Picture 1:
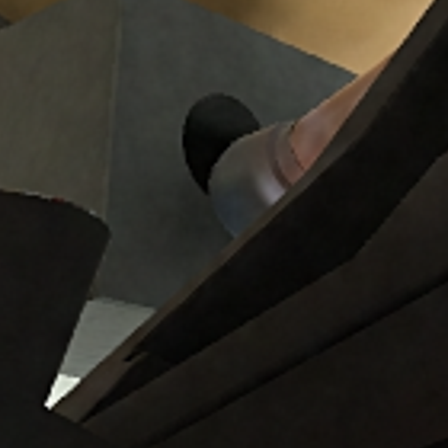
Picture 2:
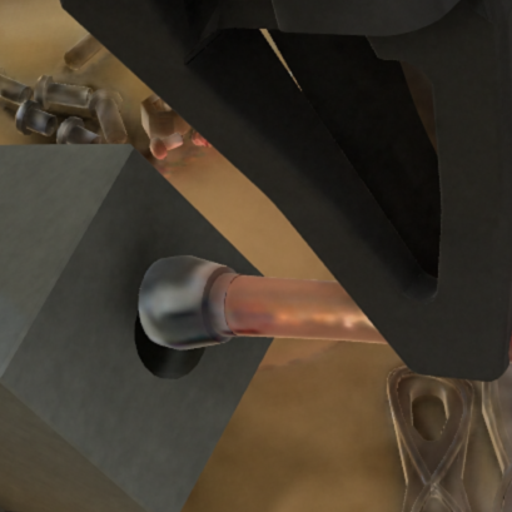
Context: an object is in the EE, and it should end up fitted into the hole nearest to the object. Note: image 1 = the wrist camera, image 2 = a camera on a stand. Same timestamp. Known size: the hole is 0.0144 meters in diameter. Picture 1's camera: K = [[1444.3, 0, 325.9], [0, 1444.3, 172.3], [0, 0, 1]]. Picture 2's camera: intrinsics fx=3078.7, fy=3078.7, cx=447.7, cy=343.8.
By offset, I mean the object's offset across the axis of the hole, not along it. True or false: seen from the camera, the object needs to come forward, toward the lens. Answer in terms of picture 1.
False
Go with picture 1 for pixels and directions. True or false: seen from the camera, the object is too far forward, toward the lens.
True
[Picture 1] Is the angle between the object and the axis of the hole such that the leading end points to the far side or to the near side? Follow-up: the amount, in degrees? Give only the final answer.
1° to the far side
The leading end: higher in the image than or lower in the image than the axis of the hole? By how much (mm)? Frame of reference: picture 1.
7.3 mm lower
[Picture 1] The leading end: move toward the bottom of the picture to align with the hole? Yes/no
No
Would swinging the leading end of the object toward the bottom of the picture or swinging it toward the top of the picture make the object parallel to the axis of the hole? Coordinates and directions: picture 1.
Up
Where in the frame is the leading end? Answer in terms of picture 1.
[244, 206]
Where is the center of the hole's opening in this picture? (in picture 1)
[227, 149]
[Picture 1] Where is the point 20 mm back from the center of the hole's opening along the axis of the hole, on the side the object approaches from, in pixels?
[342, 112]
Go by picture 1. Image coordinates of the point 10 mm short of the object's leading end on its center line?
[293, 171]
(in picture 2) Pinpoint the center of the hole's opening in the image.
[171, 331]
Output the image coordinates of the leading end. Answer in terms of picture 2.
[153, 300]
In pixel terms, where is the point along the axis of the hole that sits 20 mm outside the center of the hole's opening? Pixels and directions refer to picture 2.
[262, 336]
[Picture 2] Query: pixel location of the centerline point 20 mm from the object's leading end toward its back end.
[267, 306]
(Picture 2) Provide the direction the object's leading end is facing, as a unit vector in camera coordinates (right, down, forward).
[-0.86, -0.05, 0.50]
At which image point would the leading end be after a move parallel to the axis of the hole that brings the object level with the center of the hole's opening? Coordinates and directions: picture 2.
[137, 300]
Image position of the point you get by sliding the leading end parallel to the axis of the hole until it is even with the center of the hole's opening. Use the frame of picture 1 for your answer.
[224, 212]
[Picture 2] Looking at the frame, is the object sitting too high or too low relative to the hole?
Too high
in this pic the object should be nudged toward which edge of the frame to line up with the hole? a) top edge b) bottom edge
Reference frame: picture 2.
b
